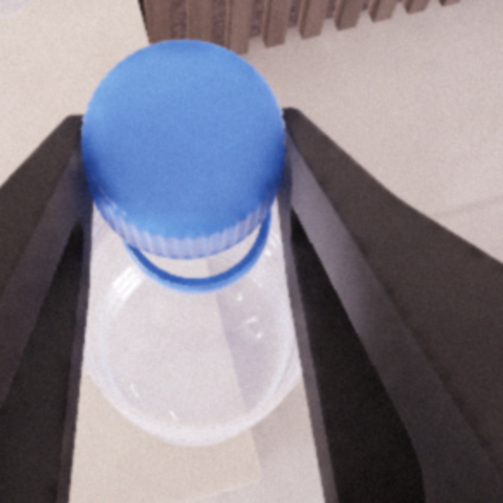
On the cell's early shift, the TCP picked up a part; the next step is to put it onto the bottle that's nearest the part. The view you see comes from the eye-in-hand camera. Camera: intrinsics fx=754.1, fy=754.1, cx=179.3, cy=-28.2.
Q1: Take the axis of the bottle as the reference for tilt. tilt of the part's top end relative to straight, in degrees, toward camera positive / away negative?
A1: +4°
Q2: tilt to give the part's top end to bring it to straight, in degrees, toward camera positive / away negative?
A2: -4°
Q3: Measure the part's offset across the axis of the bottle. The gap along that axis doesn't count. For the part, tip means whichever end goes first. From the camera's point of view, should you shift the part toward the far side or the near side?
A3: The far side
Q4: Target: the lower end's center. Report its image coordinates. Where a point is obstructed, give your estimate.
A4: (183, 157)
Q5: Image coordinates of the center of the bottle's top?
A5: (194, 189)
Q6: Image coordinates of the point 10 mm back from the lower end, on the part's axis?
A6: (183, 136)
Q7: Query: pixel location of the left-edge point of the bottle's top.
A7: (123, 189)
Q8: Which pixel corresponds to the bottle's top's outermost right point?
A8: (266, 189)
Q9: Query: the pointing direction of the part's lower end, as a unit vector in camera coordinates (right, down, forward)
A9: [0.01, 0.51, 0.86]
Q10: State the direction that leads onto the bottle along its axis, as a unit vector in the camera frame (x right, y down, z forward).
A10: [0.01, 0.57, 0.82]
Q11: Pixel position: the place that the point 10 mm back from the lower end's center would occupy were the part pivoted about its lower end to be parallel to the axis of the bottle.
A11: (183, 131)
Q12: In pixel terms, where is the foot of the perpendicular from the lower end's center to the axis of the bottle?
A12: (195, 138)
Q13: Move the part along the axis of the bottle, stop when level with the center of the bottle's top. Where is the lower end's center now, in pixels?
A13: (185, 206)
